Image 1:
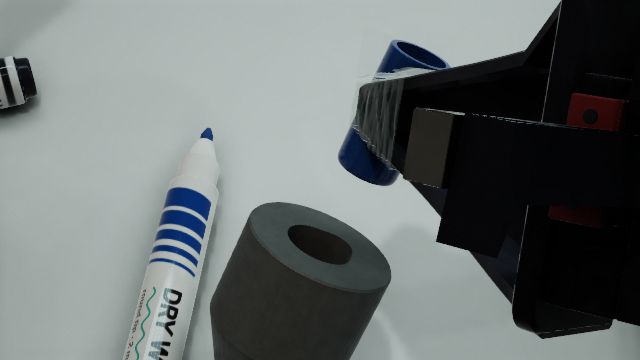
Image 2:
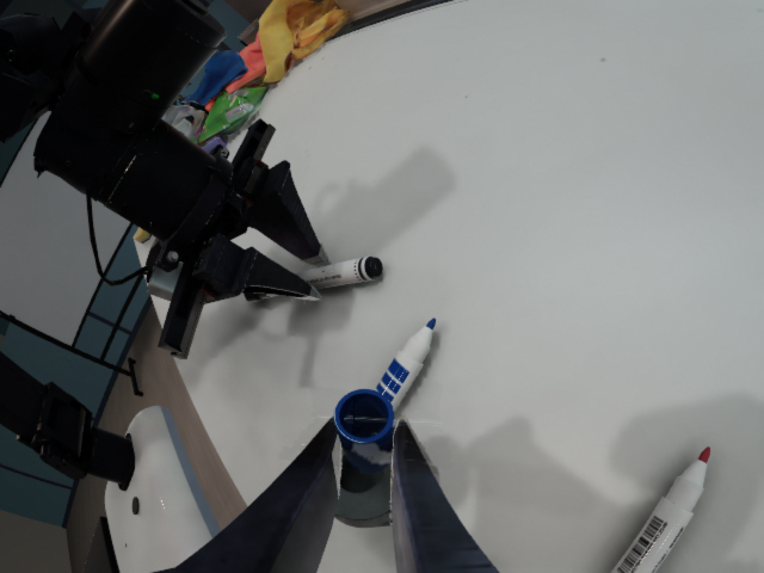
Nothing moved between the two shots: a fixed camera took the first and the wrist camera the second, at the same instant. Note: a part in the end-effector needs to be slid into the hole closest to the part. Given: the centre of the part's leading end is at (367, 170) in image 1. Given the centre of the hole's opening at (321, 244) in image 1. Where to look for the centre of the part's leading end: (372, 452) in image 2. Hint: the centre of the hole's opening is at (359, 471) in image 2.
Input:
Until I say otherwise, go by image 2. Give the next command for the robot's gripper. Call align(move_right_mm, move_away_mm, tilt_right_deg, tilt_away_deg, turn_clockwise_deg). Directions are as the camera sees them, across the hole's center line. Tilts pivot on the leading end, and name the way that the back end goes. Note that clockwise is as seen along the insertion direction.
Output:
align(-5.7, -0.3, 0, 0, 0)
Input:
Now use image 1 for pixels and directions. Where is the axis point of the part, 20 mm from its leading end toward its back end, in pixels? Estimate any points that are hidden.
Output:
(403, 95)
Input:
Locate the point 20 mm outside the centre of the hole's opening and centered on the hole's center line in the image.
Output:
(356, 172)
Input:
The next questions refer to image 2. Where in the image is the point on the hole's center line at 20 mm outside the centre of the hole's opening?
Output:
(354, 456)
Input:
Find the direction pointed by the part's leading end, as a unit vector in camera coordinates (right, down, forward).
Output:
[0.02, 0.68, 0.74]
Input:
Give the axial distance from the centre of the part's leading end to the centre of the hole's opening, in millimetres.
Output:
20
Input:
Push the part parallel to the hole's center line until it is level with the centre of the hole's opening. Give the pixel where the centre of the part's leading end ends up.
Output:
(374, 467)
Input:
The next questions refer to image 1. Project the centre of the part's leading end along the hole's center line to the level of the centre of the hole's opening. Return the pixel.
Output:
(333, 239)
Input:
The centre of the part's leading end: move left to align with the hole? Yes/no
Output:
yes
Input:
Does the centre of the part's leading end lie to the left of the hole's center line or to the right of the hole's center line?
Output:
right
